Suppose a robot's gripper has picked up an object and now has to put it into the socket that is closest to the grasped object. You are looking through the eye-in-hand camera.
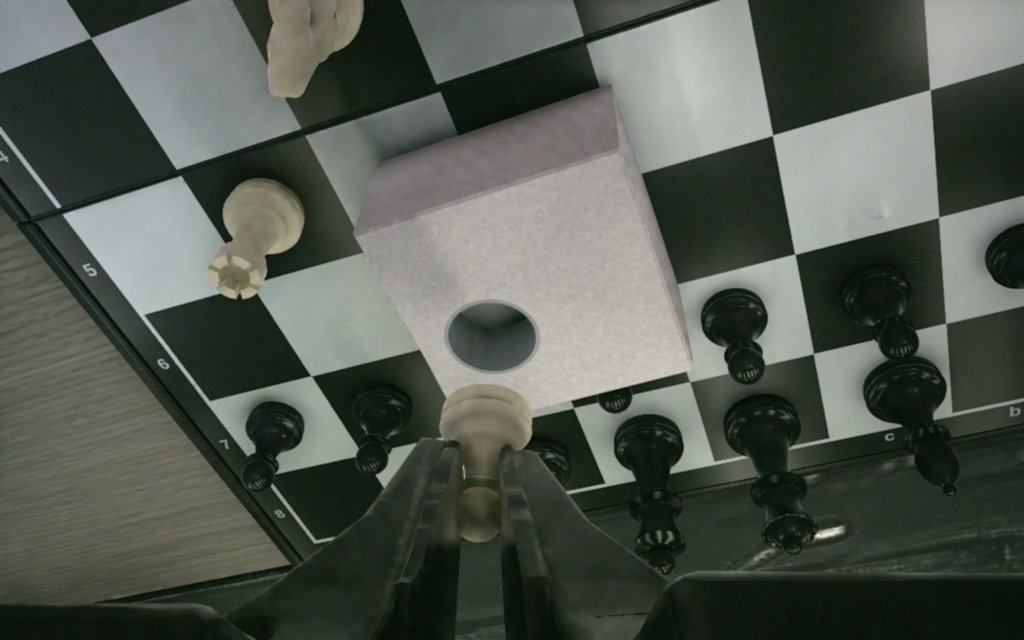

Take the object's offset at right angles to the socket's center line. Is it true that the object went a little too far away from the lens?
No

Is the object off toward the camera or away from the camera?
toward the camera

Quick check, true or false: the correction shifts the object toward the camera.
False

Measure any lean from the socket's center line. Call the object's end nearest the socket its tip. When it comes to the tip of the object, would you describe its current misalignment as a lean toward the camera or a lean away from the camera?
Toward

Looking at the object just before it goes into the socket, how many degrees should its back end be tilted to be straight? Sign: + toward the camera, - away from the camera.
+10°

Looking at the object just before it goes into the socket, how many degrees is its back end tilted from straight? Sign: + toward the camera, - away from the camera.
-10°
